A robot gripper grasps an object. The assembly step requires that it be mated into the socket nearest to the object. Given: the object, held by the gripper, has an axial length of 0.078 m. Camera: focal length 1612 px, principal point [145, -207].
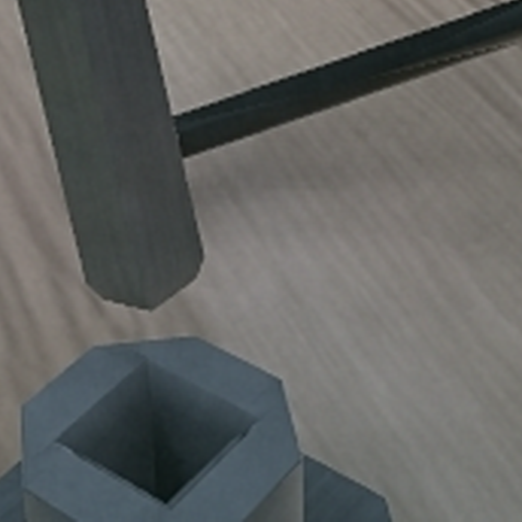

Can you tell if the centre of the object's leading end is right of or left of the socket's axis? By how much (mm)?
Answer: 0.1 mm left
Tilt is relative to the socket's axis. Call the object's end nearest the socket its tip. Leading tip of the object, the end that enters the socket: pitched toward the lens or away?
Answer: Toward the lens
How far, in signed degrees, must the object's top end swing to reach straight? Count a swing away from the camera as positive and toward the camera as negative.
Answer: -13°
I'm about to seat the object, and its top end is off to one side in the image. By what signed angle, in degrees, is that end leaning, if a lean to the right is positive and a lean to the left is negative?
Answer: -10°
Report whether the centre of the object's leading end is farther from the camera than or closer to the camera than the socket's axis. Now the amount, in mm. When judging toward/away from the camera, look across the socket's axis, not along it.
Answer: 0.3 mm farther
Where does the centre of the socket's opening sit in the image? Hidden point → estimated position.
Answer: [157, 430]
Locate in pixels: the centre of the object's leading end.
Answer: [150, 291]
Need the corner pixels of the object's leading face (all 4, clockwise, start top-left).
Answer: [92, 304], [148, 265], [208, 278], [152, 319]
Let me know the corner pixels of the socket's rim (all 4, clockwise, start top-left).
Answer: [61, 440], [148, 363], [253, 420], [168, 504]
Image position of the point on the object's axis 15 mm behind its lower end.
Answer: [111, 126]
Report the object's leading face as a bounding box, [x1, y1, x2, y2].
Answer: [92, 265, 208, 319]
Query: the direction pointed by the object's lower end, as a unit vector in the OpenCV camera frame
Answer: [0.22, 0.96, 0.15]
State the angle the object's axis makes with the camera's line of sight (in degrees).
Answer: 64
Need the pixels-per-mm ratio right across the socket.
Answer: 11.3
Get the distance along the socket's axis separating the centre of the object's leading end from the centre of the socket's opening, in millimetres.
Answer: 14.8
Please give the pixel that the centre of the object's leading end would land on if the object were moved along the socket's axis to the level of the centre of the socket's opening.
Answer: [156, 428]
